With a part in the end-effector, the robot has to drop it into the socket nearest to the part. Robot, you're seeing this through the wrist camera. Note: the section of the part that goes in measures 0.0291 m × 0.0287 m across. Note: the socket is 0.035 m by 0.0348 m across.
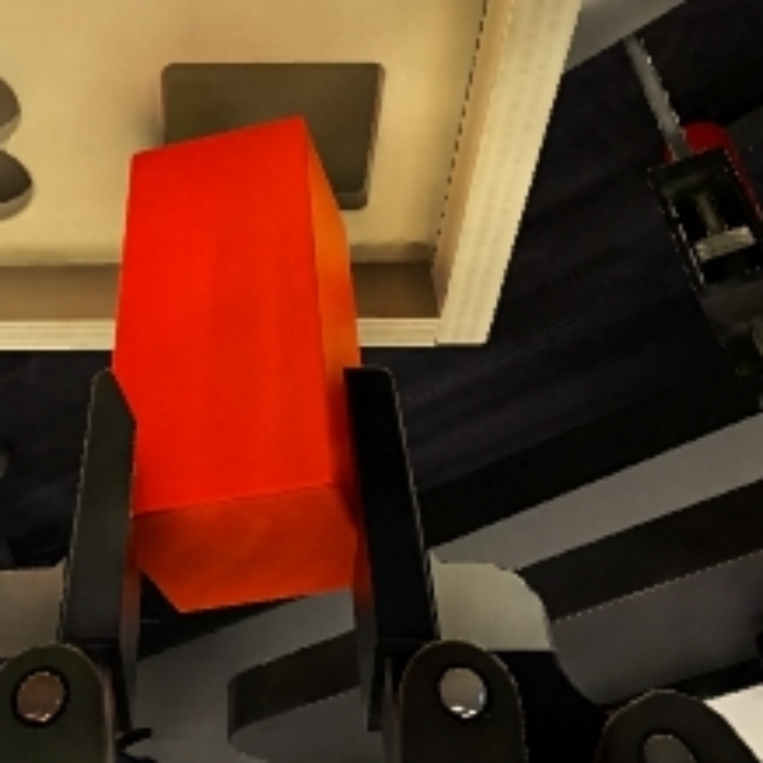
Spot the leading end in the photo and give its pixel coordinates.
(241,189)
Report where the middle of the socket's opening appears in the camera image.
(271,141)
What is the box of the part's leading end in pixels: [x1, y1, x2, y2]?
[129, 110, 346, 258]
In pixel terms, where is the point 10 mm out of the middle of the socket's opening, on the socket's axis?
(273,187)
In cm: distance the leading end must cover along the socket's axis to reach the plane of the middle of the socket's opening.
0.43 cm
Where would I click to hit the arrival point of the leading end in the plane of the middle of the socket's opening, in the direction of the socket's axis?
(241,170)
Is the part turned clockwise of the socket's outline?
No.
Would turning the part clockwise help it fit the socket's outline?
Yes.
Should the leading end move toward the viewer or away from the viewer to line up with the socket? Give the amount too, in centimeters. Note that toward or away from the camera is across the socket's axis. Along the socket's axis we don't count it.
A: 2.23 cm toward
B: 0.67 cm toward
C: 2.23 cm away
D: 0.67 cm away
B
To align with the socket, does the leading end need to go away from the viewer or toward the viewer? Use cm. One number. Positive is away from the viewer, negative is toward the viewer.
-0.67
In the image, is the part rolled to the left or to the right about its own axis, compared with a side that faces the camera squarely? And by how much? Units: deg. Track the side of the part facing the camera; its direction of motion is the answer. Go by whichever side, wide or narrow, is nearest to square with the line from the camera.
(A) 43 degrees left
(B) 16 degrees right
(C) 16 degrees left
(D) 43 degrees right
C
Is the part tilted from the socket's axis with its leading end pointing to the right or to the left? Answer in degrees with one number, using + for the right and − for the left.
0
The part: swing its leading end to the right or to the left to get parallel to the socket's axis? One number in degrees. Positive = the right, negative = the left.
0
